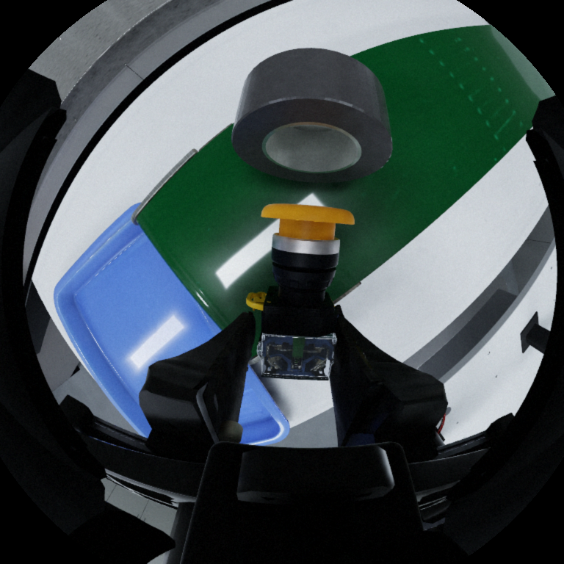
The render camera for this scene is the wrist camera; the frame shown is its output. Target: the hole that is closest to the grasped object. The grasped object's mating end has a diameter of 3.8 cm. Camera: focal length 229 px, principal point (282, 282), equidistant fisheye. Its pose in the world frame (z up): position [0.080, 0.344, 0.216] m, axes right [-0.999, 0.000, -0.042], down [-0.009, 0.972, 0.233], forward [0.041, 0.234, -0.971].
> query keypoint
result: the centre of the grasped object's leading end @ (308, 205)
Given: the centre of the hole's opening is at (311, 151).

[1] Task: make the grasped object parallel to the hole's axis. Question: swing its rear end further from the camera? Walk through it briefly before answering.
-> If it were straight, the grasped object would be seen about 72° from end-on
It's seen about 87° from end-on
Its rear end leans 87 - 72 = 15° further from the camera, so its leading end points nearer to the camera
Answer: No
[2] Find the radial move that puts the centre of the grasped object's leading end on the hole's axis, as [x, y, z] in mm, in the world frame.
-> [0.2, -0.8, 3.5]
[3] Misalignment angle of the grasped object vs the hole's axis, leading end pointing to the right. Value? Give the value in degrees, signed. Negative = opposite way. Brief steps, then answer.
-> Leading end at (308, 205)
50 mm back along its center line: (299, 318)
If it were straight, that would be at (298, 329)
The difference has a component of 0.1 px to the left
At about 2.33 px/mm, that's 0.1 / 2.33 = 0.0 mm
Its rear end leans asin(0.0 / 50) = 0° that way
Answer: 0
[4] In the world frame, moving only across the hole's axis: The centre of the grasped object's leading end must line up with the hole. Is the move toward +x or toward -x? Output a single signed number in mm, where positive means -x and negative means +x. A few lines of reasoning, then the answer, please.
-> Move to the right ≈ 0.0 mm, along [-1.00, 0.06, 0.07]
Move further from the camera ≈ -3.6 mm, along [-0.05, 0.22, -0.97]
x: 0.0 × -1.0 + -3.6 × -0.05 = 0.2 mm
Answer: -0.2
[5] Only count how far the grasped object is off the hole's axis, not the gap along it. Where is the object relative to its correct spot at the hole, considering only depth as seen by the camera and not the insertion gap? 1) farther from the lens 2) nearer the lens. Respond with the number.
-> 1
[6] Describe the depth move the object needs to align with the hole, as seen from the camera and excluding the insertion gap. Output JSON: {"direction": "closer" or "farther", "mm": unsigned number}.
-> {"direction": "closer", "mm": 3.6}
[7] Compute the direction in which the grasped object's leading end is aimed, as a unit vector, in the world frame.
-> [-0.06, -1.00, 0.05]
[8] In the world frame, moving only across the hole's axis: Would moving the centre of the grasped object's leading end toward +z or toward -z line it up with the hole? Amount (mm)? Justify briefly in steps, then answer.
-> Move to the right ≈ 0.0 mm, along [-1.00, 0.06, 0.07]
Move further from the camera ≈ -3.6 mm, along [-0.05, 0.22, -0.97]
z: 0.0 × 0.07 + -3.6 × -0.97 = 3.5 mm
Answer: +z, 3.5 mm
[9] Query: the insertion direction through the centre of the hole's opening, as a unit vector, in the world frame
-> [-0.07, -0.97, -0.21]
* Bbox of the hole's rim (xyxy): [265, 124, 357, 171]
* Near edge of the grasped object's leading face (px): (308, 203)
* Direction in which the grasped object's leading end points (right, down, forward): [0.06, -0.96, -0.29]
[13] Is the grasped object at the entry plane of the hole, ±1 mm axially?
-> No
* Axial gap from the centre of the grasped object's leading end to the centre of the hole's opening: 23.8 mm
